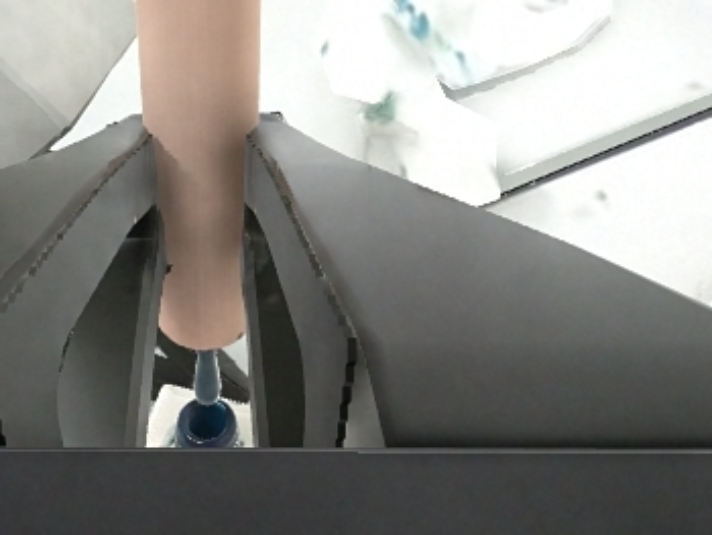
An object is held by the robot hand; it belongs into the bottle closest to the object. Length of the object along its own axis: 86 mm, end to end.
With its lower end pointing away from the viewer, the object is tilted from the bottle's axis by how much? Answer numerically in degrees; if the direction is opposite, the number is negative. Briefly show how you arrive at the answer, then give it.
If it were straight, the object would be seen about 34° from end-on
It's seen about 32° from end-on
Its back end leans 34 - 32 = 2° toward the viewer, so its lower end points away from the viewer
So: 2

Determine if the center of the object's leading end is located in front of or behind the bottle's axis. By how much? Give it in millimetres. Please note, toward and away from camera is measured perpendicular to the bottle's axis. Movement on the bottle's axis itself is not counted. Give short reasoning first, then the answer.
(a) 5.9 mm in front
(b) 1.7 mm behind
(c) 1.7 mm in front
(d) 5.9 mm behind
Lower end at (207, 397), bottle at (206, 419)
Gap along the axis ≈ 9.8 mm
Pushed straight in, it lands at (208, 427)
Its miss has a component of 8.1 px toward the viewer
Scale that way ≈ 4.66 px/mm
Offset = 8.1 / 4.66 = 1.7 mm
So: c
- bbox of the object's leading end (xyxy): [195, 387, 219, 408]
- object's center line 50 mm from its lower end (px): (202, 192)
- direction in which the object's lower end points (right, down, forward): [0.01, 0.71, 0.70]
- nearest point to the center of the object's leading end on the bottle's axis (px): (206, 389)
